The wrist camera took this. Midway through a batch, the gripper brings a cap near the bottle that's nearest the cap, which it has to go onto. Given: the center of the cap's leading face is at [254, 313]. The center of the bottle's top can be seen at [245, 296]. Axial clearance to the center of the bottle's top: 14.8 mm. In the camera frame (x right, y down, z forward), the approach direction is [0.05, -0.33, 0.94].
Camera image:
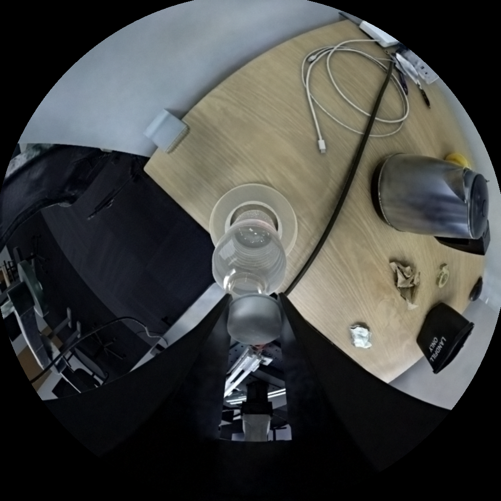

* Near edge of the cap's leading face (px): [257, 292]
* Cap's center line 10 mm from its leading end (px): [254, 327]
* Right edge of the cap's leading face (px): [281, 314]
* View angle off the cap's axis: 47°
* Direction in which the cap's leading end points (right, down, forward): [0.03, -0.45, 0.89]
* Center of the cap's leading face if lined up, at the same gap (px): [243, 312]
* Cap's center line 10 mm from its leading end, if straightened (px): [254, 326]
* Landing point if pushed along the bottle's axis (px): [255, 297]

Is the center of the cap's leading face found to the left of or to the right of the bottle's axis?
Right

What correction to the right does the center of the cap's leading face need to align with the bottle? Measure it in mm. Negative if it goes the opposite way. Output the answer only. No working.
-6.2

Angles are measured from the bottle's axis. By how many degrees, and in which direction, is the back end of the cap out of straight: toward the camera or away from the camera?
8°, away from the camera

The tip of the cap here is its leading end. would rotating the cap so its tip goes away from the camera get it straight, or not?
yes
